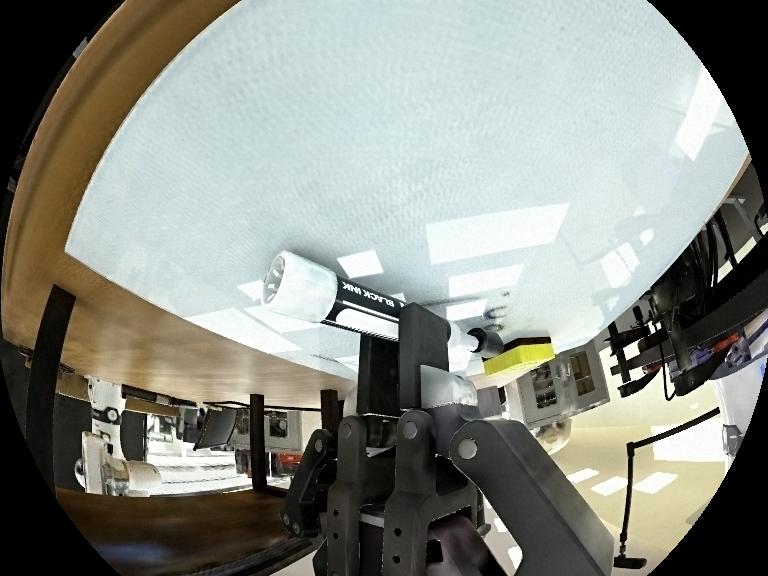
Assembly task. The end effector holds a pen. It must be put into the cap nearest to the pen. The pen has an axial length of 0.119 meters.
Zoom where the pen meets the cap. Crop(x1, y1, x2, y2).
crop(420, 300, 520, 400)
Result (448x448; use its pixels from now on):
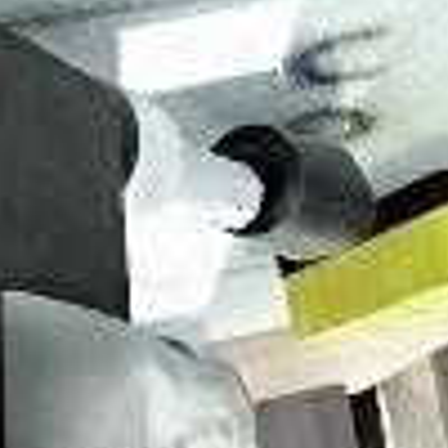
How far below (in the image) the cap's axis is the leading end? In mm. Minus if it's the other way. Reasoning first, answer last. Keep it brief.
Leading end at (232, 196), cap at (249, 180)
Gap along the axis ≈ 3.0 mm
Pushed straight in, it lands at (242, 199)
Its miss has a component of 20.5 px toward the bottom of the picture
Scale that way ≈ 7.49 px/mm
Offset = 20.5 / 7.49 = 2.7 mm
Answer: 2.7
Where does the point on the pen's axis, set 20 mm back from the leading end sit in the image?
(158, 174)
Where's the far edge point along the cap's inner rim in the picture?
(218, 170)
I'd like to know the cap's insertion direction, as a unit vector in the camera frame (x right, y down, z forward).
[0.69, 0.29, 0.66]
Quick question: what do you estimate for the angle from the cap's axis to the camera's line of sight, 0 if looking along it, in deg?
26°
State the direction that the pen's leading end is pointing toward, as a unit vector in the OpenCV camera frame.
[0.70, 0.30, 0.65]
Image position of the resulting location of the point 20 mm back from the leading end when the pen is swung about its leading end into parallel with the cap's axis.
(160, 174)
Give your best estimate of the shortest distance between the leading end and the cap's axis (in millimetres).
2.7 mm
